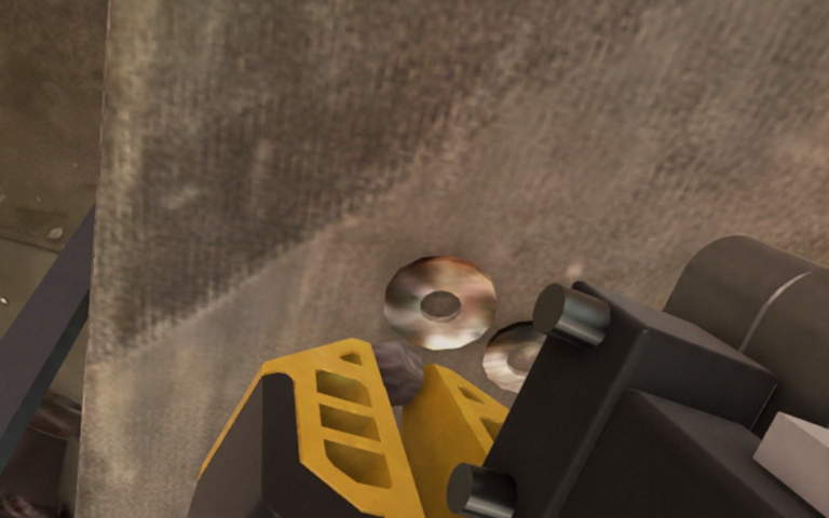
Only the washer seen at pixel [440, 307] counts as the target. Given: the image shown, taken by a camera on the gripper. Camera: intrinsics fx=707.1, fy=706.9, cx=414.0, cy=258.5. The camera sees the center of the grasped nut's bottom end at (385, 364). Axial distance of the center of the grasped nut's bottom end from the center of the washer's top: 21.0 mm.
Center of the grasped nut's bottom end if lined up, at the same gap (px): (443, 364)

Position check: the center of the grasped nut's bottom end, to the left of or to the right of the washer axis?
Left
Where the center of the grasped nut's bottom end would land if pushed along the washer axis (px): (387, 306)
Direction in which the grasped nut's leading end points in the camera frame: [-0.05, -0.68, 0.74]

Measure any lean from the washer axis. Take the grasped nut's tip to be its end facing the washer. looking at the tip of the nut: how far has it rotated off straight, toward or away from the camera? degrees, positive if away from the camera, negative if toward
-6°
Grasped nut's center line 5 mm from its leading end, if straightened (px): (384, 379)
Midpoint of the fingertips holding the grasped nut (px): (386, 366)
